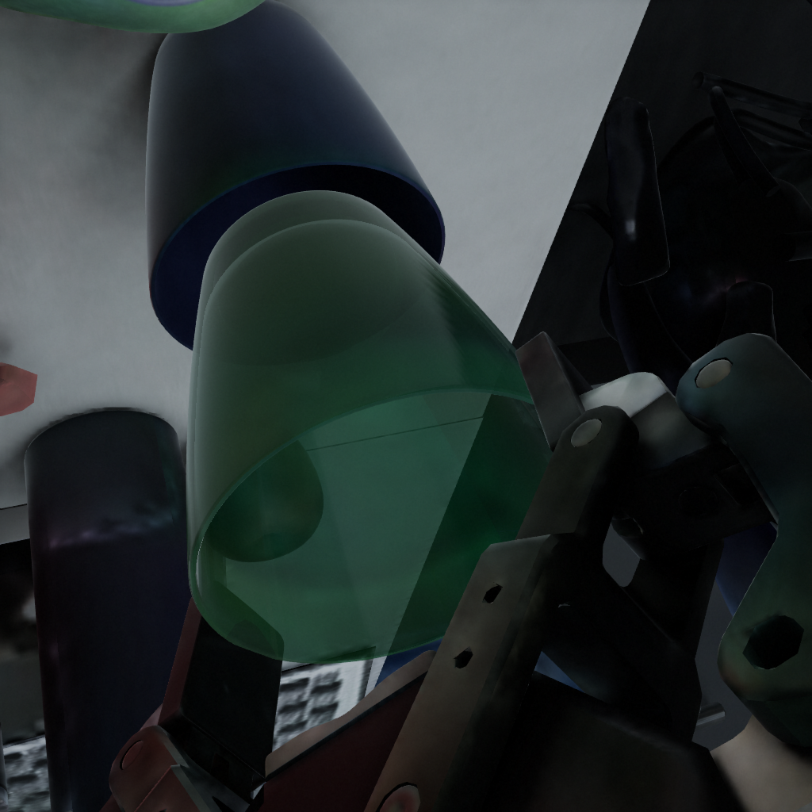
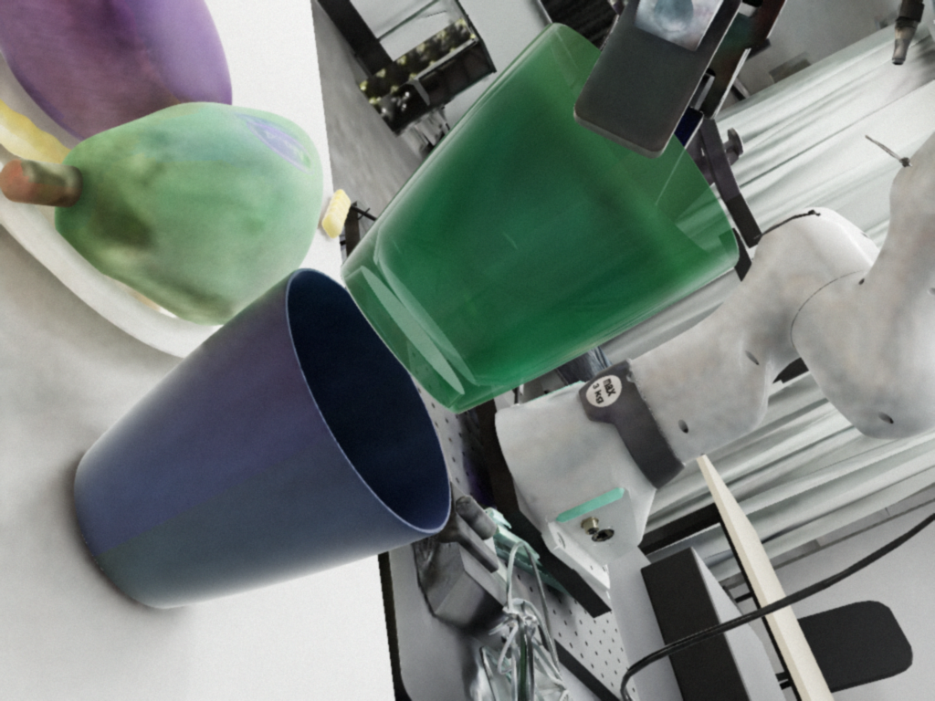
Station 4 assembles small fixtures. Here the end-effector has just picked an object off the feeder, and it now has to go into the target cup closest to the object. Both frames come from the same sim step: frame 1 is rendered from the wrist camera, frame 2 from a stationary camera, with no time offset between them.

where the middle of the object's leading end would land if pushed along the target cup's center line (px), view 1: [295, 243]
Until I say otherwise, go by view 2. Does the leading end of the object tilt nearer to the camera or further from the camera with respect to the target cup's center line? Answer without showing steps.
nearer
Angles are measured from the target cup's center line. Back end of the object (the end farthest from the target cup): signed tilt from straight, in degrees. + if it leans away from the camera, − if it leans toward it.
10°
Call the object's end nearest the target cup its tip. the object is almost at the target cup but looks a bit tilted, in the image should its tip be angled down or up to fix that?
its tip should be angled up.
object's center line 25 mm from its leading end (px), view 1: [332, 344]
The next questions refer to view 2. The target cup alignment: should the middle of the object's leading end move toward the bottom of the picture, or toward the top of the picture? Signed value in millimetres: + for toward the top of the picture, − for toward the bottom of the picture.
-10.0
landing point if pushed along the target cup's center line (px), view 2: [362, 361]
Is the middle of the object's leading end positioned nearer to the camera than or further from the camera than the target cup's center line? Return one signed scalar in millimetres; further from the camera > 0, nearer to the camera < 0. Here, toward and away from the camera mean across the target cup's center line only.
7.1
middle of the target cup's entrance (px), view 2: [372, 398]
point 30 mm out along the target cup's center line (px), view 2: [469, 346]
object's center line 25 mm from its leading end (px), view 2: [471, 283]
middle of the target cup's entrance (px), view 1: [303, 273]
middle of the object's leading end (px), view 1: [306, 279]
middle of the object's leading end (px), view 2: [398, 341]
